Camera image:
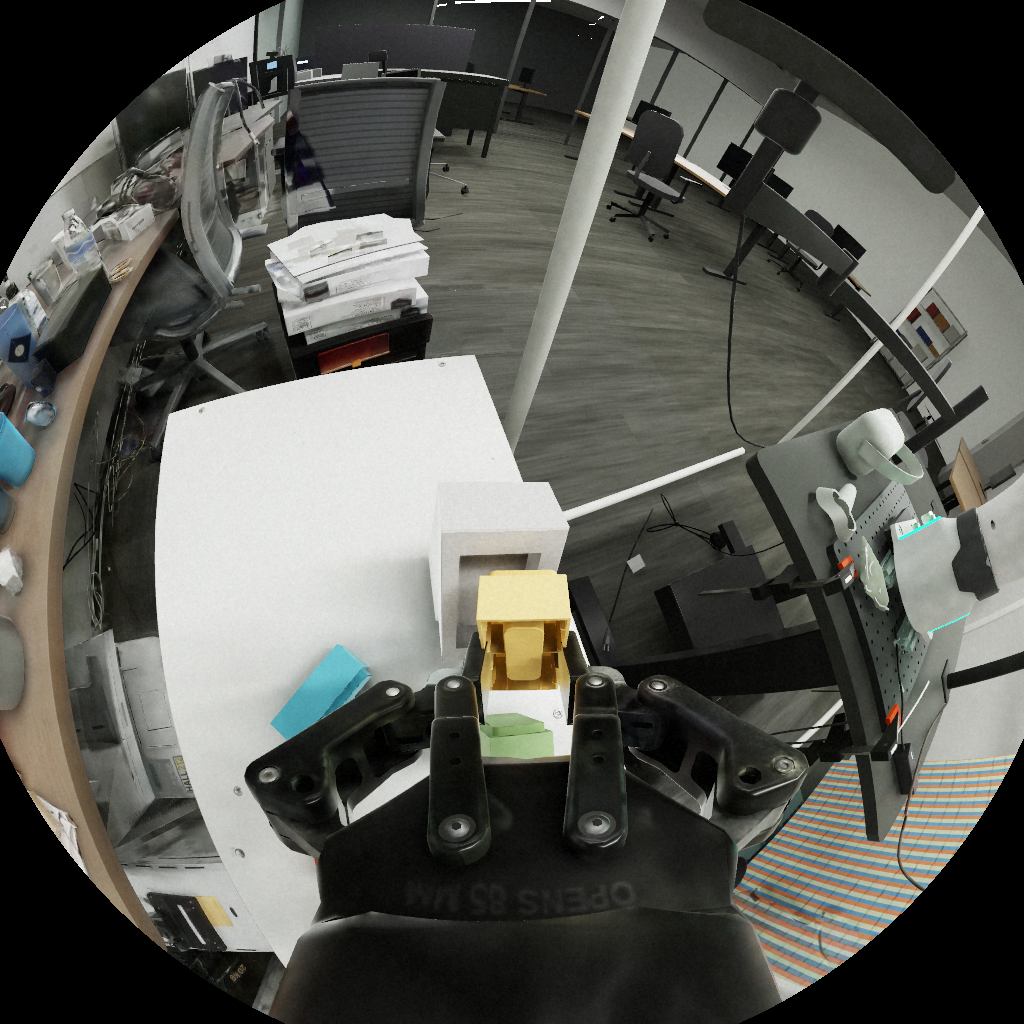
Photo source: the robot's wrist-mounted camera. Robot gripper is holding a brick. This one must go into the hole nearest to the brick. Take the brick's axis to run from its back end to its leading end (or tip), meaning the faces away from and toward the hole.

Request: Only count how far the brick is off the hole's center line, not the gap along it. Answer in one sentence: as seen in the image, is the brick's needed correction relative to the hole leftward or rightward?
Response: Its needed correction is leftward.
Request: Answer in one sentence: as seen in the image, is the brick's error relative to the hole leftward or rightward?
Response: Its error is rightward.
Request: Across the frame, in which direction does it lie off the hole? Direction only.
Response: right
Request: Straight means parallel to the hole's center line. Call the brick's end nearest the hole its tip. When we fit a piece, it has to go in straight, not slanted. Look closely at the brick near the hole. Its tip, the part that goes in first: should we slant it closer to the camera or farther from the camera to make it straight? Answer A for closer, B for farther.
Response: B
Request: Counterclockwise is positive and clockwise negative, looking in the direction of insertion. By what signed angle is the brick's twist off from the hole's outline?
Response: +9°
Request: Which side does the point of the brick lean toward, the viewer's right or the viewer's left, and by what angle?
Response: The viewer's right, 11°
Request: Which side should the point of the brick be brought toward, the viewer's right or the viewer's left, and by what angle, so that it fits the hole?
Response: The viewer's left, 11°
